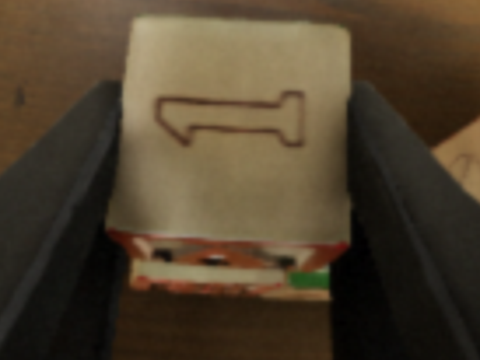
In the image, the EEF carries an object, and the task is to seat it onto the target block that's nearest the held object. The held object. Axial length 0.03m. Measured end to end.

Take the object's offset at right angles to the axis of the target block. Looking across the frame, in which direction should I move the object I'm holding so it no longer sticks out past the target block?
To the right.

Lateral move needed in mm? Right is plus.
2 mm

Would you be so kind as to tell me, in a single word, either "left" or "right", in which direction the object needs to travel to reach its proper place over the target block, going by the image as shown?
right

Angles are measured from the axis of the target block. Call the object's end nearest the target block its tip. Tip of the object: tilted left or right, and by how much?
Right by 10°
